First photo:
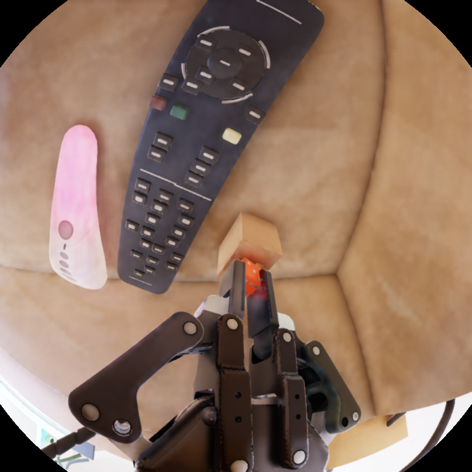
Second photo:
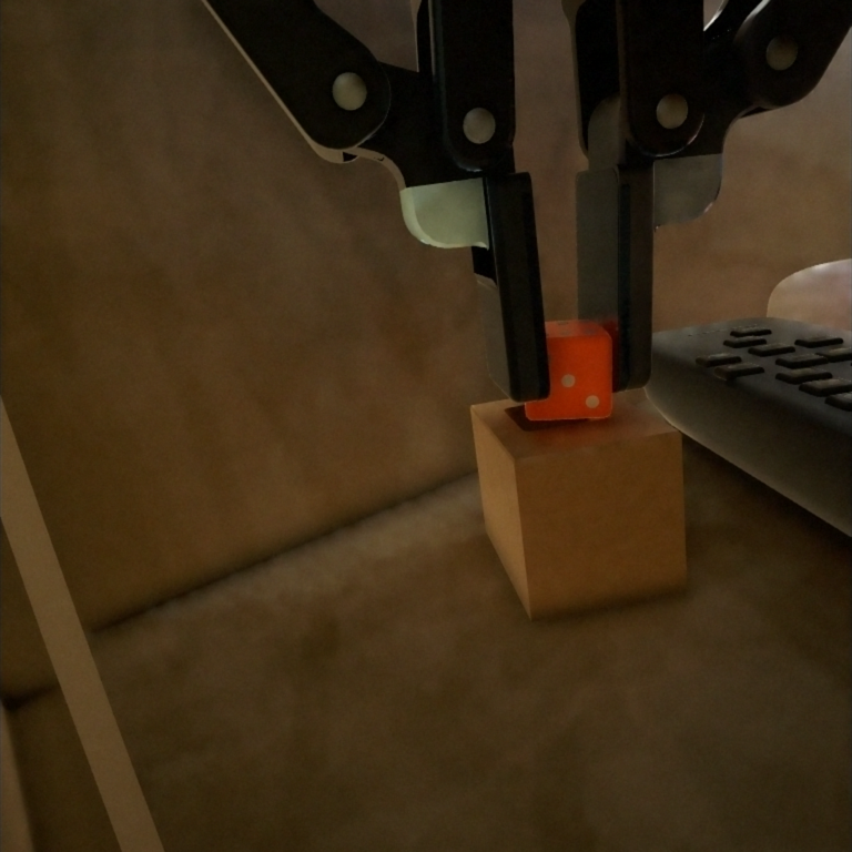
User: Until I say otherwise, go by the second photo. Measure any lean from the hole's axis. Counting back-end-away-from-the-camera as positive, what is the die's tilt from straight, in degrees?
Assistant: -3.7 degrees
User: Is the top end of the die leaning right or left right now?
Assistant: Right
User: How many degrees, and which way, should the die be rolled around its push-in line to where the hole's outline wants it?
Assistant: 14.2° counterclockwise.
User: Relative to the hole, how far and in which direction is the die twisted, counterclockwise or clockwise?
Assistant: It's twisted 14.2° clockwise.
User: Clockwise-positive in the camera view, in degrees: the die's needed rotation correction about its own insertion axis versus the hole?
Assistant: -14.2°
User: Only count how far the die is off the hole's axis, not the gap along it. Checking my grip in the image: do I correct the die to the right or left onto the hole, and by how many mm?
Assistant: Left, 1.7 mm
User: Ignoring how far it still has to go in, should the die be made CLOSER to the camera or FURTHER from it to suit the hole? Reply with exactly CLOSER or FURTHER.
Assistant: FURTHER
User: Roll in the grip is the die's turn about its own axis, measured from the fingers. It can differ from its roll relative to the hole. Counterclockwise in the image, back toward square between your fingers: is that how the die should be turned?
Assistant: Yes
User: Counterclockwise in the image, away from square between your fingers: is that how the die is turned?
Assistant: No
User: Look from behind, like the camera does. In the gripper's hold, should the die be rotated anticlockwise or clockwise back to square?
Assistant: It should be rotated anticlockwise by 13.0 degrees.
